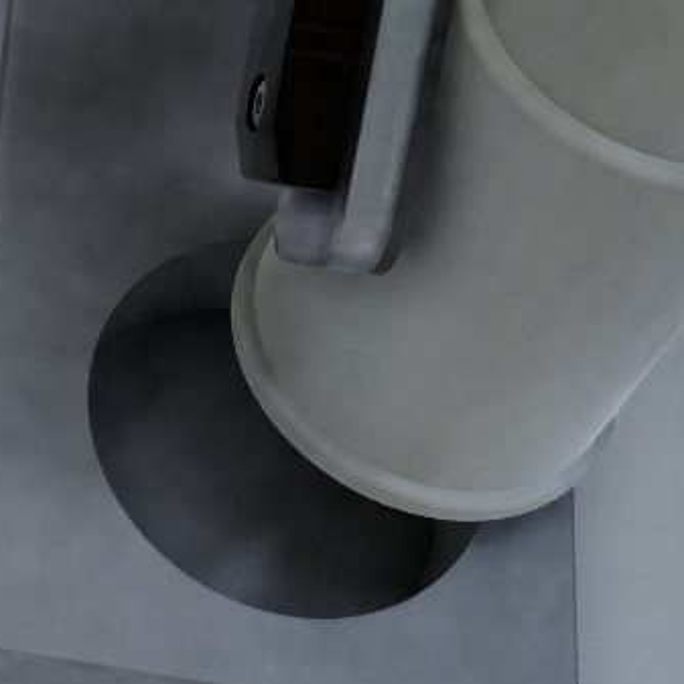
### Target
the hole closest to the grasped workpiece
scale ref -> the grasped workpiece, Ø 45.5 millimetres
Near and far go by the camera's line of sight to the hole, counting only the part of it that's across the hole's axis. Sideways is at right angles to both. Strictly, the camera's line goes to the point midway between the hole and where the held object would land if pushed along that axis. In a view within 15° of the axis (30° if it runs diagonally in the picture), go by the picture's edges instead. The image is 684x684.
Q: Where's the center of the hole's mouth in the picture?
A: (293, 421)
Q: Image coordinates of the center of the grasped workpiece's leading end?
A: (421, 350)
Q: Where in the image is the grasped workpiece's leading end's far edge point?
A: (510, 237)
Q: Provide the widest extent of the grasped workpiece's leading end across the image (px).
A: 405
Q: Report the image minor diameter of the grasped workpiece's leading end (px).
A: 299
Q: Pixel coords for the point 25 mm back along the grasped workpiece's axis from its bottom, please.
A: (517, 210)
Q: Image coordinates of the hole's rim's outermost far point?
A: (400, 287)
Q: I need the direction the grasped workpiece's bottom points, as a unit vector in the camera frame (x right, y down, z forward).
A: [-0.19, 0.49, 0.85]
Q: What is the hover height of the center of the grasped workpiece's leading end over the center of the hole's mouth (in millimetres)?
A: 6
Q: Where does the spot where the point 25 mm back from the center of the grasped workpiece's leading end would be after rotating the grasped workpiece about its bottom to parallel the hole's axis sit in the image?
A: (517, 233)
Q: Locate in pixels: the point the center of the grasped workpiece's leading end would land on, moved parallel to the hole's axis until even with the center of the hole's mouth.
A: (401, 374)
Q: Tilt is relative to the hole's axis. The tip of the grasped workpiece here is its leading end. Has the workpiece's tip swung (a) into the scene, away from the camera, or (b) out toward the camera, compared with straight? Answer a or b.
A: b
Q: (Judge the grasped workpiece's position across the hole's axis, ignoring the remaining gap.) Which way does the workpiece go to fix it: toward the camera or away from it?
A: Toward the camera, 14 mm.
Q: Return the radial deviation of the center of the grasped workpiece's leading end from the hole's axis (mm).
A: 15
